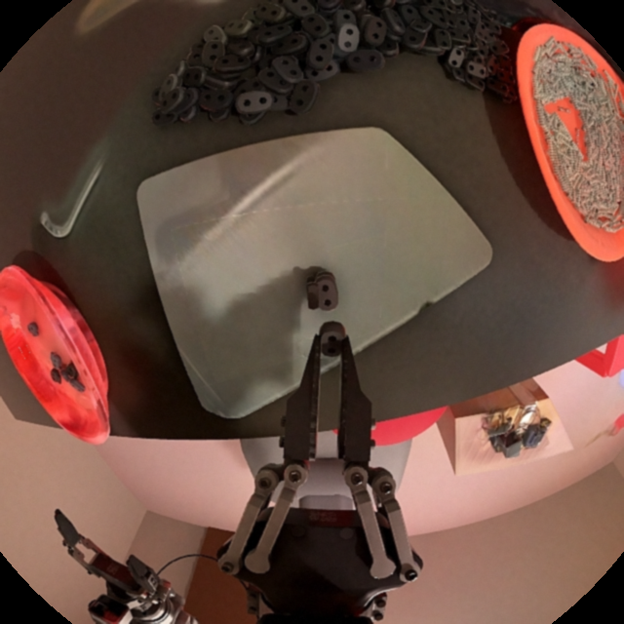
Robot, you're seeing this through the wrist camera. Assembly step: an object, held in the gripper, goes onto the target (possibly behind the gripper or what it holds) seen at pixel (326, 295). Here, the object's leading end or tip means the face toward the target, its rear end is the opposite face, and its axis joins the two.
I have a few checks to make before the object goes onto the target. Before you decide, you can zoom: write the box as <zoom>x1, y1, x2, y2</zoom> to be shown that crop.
<zoom>250, 230, 390, 370</zoom>
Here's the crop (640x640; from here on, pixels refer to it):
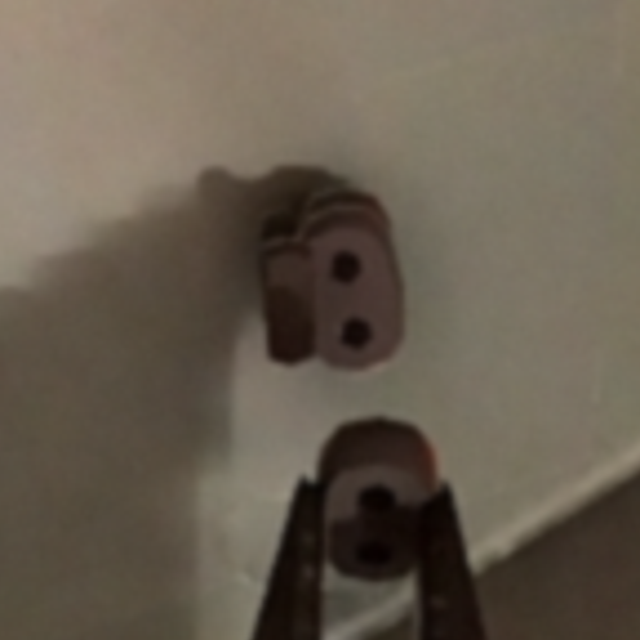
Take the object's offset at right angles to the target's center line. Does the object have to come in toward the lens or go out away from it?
in
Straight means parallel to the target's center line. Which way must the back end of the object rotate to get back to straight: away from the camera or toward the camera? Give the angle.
Toward the camera, 19°
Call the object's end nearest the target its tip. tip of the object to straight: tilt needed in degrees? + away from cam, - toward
+19°
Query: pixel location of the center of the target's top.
[350, 299]
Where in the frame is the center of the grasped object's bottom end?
[376, 478]
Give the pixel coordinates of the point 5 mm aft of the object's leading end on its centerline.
[375, 511]
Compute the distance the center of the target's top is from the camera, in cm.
15.7 cm
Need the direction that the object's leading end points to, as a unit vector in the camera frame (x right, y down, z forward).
[0.07, -0.67, 0.74]
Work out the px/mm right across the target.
7.9
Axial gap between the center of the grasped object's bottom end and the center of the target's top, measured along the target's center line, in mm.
25.2 mm
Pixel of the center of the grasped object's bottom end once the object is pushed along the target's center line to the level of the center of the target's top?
[375, 387]
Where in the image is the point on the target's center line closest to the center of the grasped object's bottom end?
[347, 378]
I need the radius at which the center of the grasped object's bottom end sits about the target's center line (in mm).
12.6 mm
